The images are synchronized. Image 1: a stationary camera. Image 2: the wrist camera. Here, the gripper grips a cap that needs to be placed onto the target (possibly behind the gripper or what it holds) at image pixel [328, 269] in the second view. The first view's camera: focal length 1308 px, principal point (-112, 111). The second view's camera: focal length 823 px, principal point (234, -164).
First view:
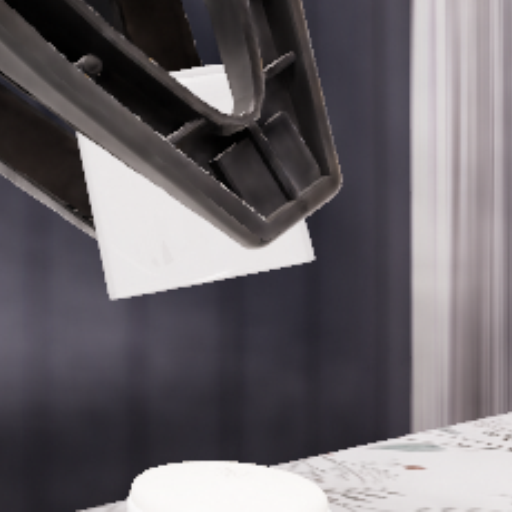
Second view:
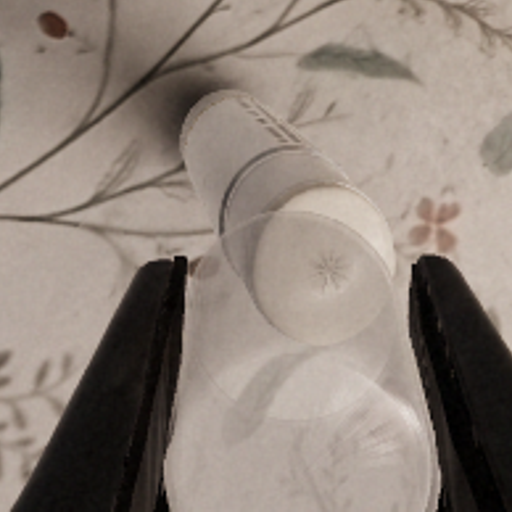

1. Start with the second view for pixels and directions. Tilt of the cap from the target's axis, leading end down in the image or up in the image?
Up
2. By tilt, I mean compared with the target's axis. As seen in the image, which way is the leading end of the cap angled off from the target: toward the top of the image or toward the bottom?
top
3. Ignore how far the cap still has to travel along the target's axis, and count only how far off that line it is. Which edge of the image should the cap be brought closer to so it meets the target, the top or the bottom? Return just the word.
bottom
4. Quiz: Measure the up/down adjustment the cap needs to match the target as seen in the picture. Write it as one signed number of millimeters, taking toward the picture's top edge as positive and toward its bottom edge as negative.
-3 mm
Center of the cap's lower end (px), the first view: (211, 280)
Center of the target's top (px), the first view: (227, 471)
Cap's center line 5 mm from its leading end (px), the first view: (202, 241)
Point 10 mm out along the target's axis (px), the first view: (227, 387)
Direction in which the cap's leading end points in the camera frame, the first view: [0.18, 0.97, -0.18]
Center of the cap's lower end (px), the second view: (292, 317)
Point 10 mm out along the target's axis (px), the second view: (348, 296)
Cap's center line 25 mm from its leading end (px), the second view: (301, 479)
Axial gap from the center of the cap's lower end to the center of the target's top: 0.021 m
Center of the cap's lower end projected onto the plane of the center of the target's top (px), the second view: (257, 255)
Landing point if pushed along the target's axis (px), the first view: (211, 448)
